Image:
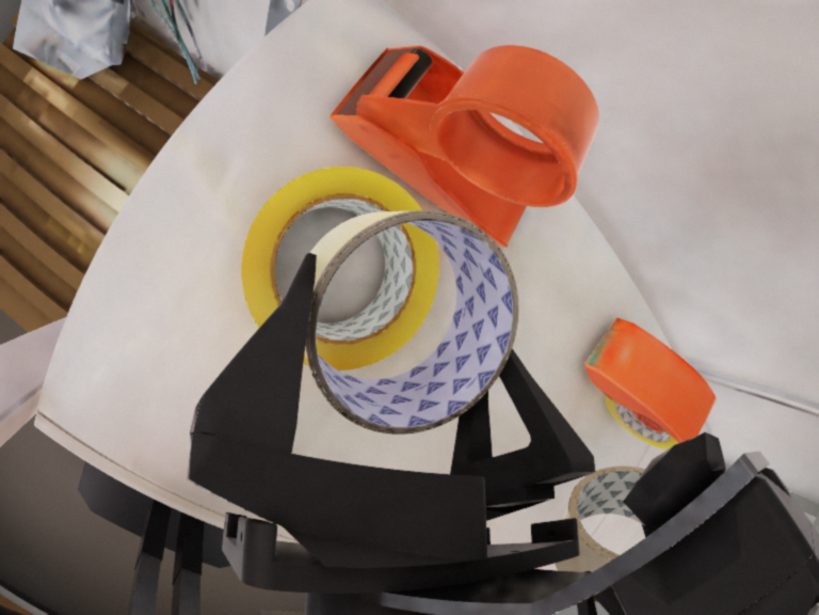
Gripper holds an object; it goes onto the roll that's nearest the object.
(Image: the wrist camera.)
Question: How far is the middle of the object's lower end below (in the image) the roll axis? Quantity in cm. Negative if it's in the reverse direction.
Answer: 0.9

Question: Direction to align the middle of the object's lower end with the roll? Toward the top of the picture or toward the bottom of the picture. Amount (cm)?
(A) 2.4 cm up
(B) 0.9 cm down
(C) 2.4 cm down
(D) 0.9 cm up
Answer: D

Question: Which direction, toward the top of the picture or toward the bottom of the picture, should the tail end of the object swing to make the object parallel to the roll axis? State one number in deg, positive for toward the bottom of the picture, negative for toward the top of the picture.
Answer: -4

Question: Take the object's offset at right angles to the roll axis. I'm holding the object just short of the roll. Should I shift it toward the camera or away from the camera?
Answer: I should shift it toward the camera.
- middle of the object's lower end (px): (384, 303)
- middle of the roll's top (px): (347, 270)
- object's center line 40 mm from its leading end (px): (419, 327)
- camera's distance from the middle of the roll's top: 19.3 cm
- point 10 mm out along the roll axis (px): (351, 271)
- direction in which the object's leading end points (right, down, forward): [-0.38, -0.23, 0.89]
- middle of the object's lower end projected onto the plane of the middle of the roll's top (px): (363, 293)
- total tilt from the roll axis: 4°
